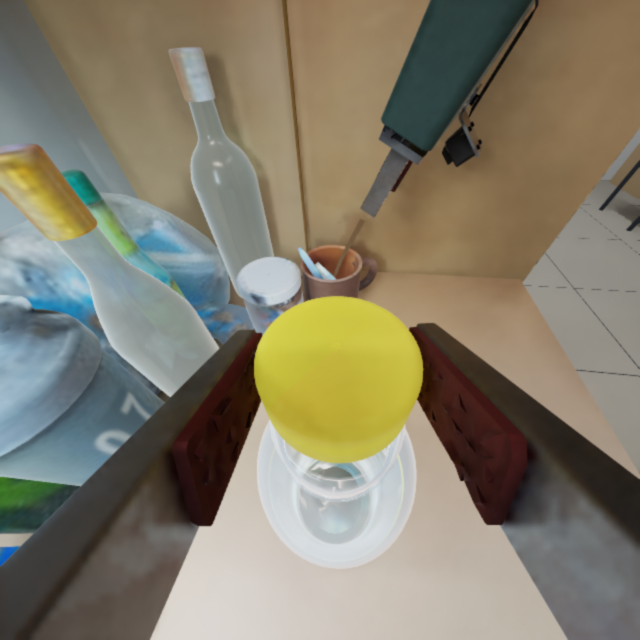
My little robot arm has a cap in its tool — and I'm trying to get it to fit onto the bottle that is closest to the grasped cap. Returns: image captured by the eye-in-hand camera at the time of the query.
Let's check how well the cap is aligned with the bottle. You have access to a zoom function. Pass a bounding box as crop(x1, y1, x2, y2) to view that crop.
crop(140, 240, 460, 560)
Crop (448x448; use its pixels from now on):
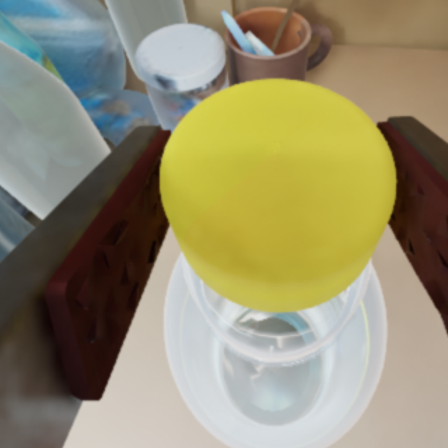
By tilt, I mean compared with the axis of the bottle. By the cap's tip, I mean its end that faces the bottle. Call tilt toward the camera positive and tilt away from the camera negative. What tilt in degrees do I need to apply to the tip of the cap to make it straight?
-2°
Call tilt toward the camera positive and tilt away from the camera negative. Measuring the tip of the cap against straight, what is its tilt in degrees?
+2°
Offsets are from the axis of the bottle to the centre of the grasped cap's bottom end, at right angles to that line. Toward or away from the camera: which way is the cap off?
Away from the camera
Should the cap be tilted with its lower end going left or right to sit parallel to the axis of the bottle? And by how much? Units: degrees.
0°
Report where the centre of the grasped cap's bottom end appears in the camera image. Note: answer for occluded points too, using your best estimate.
(274, 201)
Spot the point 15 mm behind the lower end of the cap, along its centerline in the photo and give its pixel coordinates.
(275, 158)
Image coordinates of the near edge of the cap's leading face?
(272, 313)
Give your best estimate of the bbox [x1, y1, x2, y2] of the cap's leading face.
[175, 125, 378, 314]
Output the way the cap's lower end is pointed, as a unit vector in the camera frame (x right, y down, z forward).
[0.04, 0.68, 0.73]
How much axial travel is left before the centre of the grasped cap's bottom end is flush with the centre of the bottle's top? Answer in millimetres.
3.0 mm
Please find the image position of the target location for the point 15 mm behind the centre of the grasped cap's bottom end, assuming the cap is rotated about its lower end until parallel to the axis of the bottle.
(275, 160)
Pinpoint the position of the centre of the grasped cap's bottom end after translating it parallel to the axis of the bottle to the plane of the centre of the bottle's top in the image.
(274, 207)
